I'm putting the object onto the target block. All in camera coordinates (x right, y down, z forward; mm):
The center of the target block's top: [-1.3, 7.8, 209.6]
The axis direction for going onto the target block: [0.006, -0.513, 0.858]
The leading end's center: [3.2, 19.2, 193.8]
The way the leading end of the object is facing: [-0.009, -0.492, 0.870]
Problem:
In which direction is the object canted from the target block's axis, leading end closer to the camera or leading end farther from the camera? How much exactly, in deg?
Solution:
1.4° farther
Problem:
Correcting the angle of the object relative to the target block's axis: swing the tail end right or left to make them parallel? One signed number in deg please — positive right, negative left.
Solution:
-0.9
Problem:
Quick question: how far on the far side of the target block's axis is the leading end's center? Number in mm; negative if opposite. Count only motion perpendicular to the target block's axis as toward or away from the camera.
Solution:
2
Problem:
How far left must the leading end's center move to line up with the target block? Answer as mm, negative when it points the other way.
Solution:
5
